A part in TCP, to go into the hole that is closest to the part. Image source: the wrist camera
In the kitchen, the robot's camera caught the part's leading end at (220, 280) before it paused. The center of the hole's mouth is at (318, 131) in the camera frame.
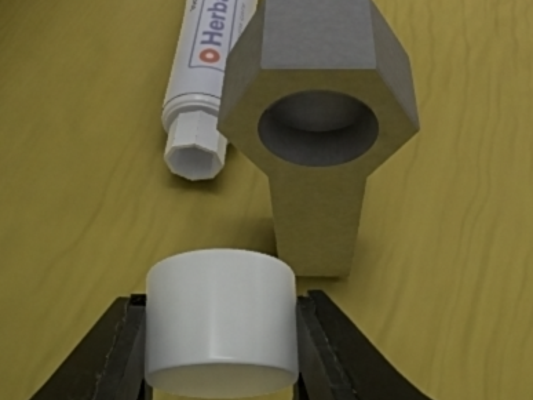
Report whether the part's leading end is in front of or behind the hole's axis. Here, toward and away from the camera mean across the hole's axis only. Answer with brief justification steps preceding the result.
Leading end at (220, 280), hole at (318, 131)
Gap along the axis ≈ 39.9 mm
Pushed straight in, it lands at (241, 105)
Its miss has a component of 21.9 px toward the viewer
Scale that way ≈ 3.01 px/mm
Offset = 21.9 / 3.01 = 7.3 mm
So: in front
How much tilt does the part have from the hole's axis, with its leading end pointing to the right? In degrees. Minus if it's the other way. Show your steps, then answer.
Leading end at (220, 280)
10 mm back along its center line: (221, 335)
If it were straight, that would be at (214, 335)
The difference has a component of 6.8 px to the right
At about 6.1 px/mm, that's 6.8 / 6.1 = 1.1 mm
Its back end leans asin(1.1 / 10) = 6° that way, so its leading end points to the left
So: -6
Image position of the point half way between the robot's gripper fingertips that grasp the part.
(220, 322)
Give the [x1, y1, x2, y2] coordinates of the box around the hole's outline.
[257, 89, 379, 167]
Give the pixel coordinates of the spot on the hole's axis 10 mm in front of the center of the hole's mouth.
(318, 168)
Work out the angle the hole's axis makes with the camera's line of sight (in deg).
51°
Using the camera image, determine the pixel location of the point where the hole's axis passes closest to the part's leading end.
(315, 302)
